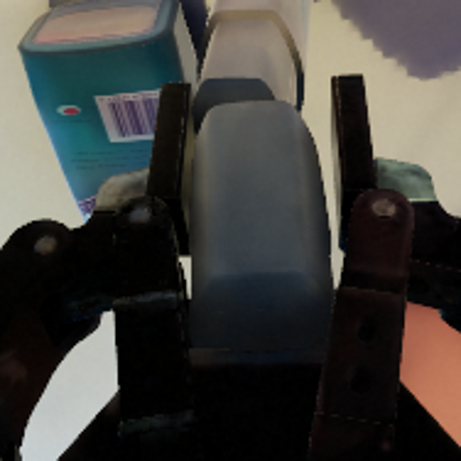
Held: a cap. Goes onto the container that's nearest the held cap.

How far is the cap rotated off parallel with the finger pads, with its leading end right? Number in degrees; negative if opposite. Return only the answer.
-2.7
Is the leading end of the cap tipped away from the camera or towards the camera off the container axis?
Towards
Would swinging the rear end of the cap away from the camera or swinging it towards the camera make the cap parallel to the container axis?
Towards
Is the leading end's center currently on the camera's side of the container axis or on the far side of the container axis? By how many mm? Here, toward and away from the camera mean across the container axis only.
Camera's side, 3 mm
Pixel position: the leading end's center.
x=256, y=175
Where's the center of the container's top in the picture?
x=239, y=146
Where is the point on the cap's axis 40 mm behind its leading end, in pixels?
x=264, y=327
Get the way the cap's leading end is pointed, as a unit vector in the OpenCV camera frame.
[-0.01, -0.75, 0.67]
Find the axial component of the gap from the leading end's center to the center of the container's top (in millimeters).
13 mm
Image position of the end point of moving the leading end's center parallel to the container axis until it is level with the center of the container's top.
x=261, y=140
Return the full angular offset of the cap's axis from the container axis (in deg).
9.7 degrees
